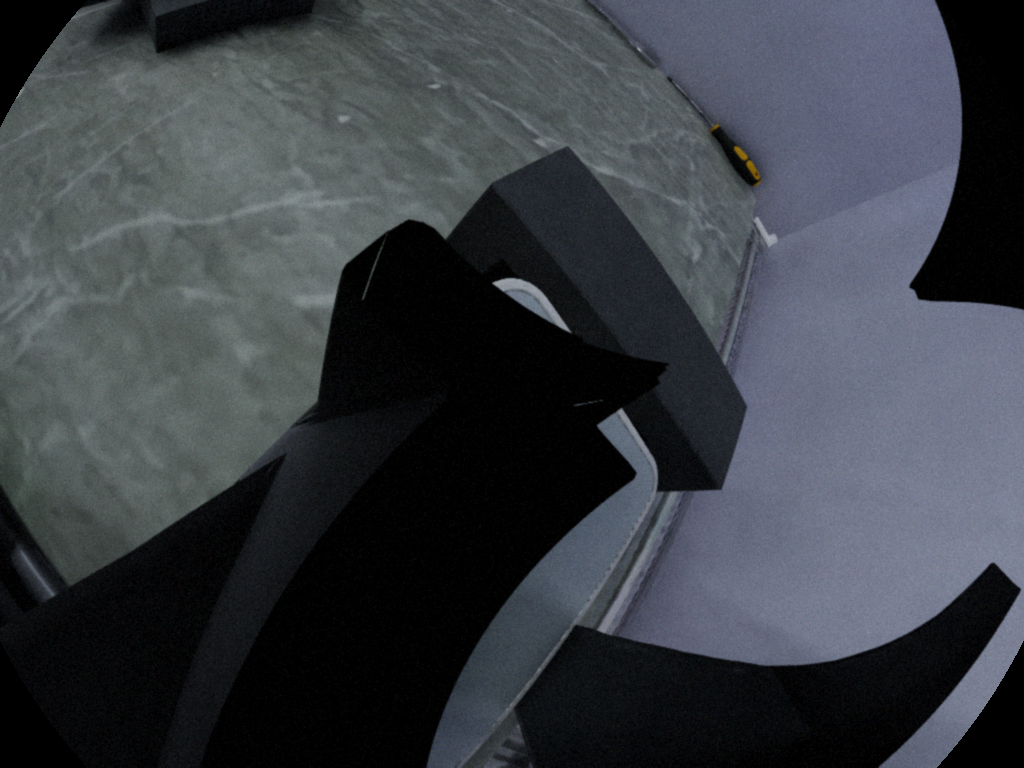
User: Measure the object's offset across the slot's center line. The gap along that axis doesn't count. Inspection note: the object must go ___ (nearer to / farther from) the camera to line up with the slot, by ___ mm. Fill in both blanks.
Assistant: Farther from, 18.6 mm

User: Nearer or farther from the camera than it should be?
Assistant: nearer

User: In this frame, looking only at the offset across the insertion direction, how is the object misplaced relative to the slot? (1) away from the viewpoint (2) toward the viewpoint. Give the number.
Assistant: 2

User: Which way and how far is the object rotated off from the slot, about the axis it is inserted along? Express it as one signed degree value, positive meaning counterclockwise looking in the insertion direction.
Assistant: -10°

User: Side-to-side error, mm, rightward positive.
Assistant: 8.0 mm

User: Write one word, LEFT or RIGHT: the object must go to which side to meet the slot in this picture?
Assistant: LEFT

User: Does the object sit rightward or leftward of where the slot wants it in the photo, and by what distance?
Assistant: Rightward, 8.0 mm

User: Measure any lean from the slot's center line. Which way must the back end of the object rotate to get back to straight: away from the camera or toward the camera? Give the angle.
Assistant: Toward the camera, 7°
